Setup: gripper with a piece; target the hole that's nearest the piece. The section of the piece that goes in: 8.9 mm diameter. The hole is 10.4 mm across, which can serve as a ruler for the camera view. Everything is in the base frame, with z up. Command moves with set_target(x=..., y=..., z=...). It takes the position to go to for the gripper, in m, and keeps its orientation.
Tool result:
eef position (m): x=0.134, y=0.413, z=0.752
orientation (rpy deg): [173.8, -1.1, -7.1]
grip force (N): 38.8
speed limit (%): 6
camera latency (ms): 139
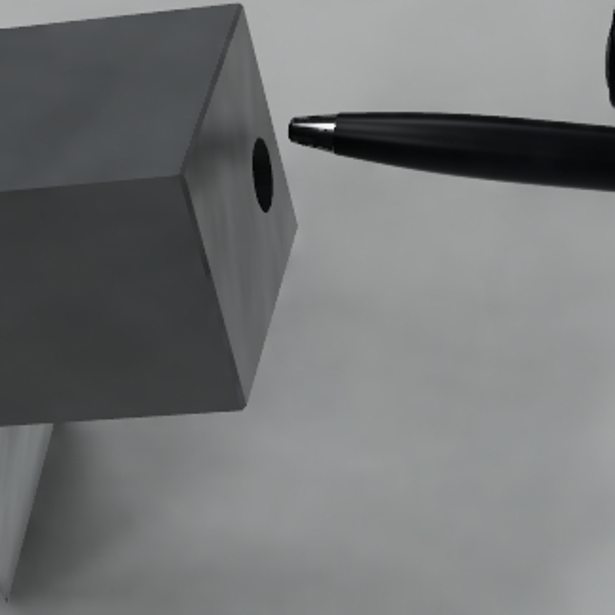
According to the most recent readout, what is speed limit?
6%
